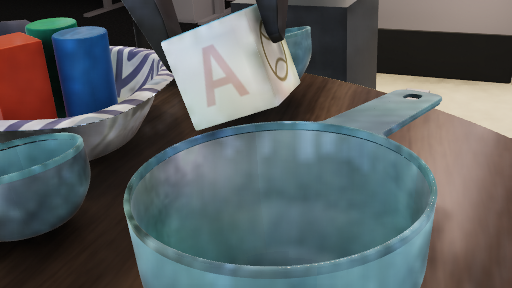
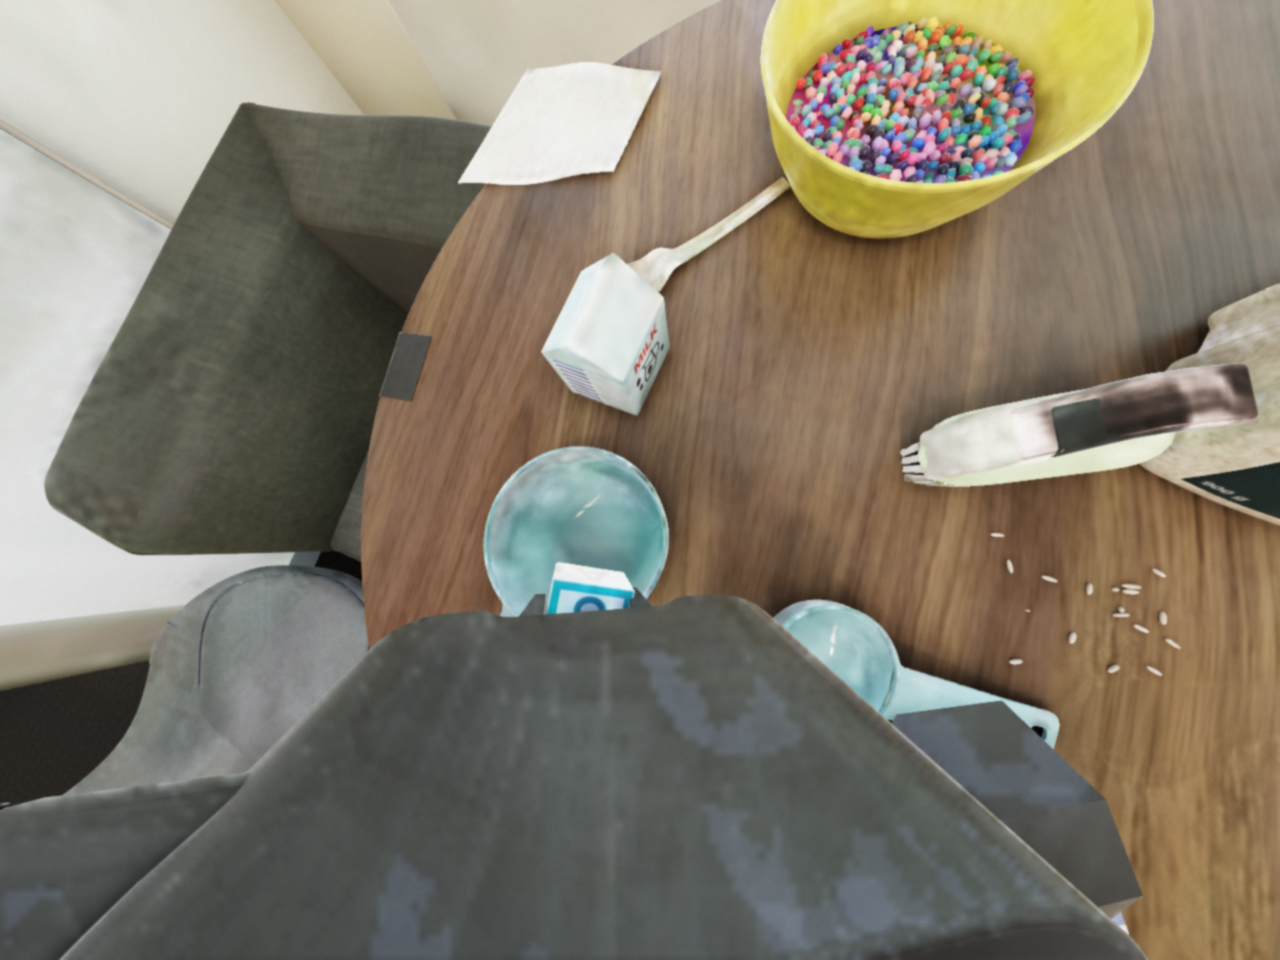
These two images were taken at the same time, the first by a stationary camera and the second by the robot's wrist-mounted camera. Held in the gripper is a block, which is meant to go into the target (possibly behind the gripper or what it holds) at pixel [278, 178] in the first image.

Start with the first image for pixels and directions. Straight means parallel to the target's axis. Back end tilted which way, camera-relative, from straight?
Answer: Away from the camera.

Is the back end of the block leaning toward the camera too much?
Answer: No

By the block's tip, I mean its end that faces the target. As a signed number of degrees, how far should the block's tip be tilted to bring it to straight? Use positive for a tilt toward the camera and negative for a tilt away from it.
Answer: -12°

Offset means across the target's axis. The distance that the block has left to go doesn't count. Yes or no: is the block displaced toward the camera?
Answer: No

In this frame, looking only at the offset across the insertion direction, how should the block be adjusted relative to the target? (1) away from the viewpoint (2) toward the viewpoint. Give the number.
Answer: 2

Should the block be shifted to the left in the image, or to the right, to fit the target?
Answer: It should be shifted to the right.

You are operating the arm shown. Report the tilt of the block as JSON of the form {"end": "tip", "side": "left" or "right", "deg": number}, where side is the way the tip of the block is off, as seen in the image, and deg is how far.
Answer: {"end": "tip", "side": "right", "deg": 17}

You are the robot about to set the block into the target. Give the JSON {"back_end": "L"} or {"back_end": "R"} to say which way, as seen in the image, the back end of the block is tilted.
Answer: {"back_end": "L"}
